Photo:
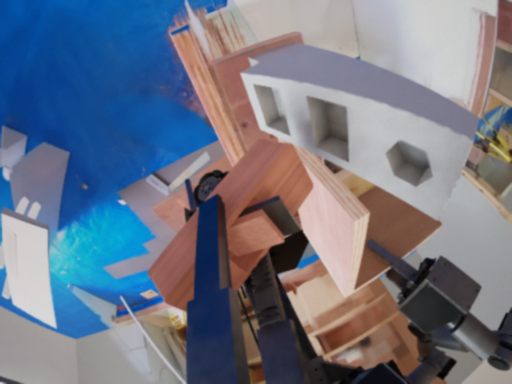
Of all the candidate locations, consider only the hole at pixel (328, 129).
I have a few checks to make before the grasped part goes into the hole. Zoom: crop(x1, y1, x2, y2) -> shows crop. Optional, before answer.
crop(160, 70, 450, 360)
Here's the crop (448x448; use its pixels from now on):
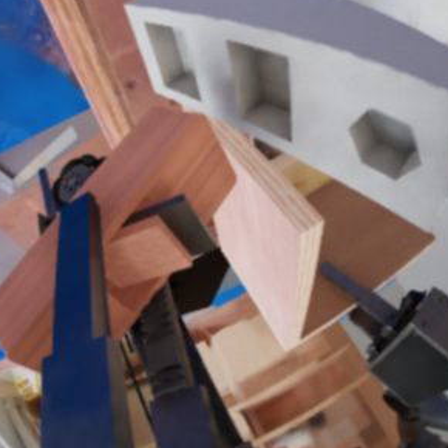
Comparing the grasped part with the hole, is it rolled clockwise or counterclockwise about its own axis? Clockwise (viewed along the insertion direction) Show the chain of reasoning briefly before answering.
Across its leading end, its midline runs from (175, 106) to (213, 172)
Matched to the hole, that would run from (182, 108) to (208, 170)
So it's rolled about 10° counterclockwise
So: counterclockwise
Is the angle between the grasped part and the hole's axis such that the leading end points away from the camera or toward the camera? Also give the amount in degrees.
away, 1°
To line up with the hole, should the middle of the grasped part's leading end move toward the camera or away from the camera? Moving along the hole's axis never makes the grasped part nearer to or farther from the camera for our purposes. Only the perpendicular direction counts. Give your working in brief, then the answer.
Leading end at (196, 142), hole at (260, 91)
Gap along the axis ≈ 25.8 mm
Pushed straight in, it lands at (235, 109)
Its miss has a component of 30.6 px away from the camera
Scale that way ≈ 1.36 px/mm
Offset = 30.6 / 1.36 = 22.5 mm
So: toward
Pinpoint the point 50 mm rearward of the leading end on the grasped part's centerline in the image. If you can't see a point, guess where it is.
(122, 236)
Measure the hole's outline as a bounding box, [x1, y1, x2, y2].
[225, 39, 291, 143]
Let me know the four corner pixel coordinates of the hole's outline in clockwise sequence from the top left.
(225, 39), (288, 56), (291, 143), (239, 118)
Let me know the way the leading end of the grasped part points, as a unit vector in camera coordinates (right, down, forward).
[0.60, -0.75, 0.27]
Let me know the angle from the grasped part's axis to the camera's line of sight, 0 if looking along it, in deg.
64°
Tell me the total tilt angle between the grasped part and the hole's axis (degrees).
11°
